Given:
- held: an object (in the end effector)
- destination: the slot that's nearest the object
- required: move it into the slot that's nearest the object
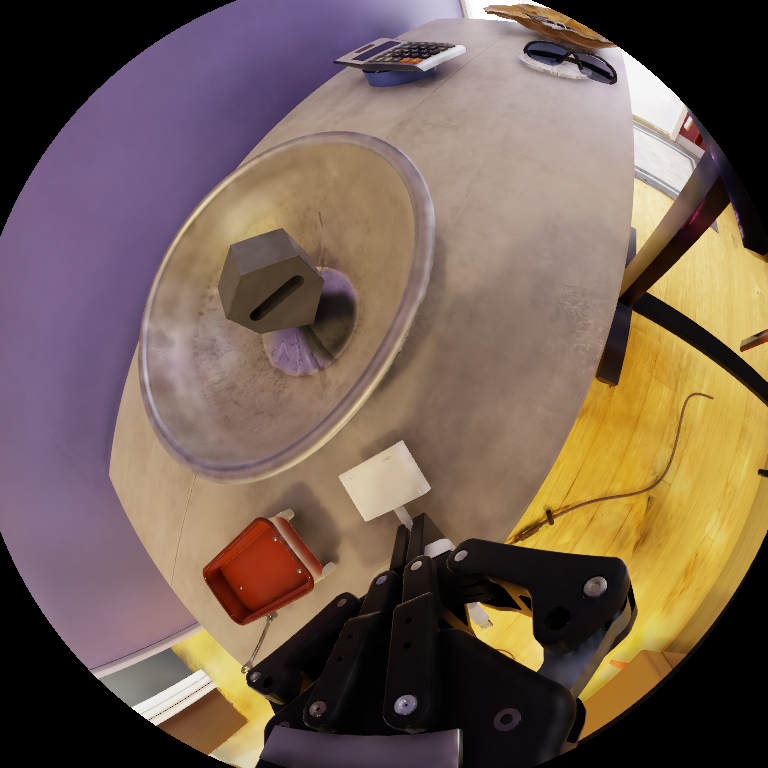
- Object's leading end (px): (369, 458)
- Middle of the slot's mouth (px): (276, 298)
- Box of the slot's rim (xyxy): [249, 275, 304, 320]
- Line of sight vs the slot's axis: 48°
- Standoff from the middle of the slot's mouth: 0.0971 m
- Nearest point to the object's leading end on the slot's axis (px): (359, 461)
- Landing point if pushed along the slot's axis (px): (290, 310)
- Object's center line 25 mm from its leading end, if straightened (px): (395, 503)

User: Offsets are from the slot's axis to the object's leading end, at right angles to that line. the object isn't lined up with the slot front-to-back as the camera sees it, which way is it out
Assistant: back, away from the camera

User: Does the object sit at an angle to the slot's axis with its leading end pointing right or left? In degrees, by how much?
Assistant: 0°

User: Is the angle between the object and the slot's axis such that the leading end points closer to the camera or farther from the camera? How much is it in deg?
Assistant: 5° closer
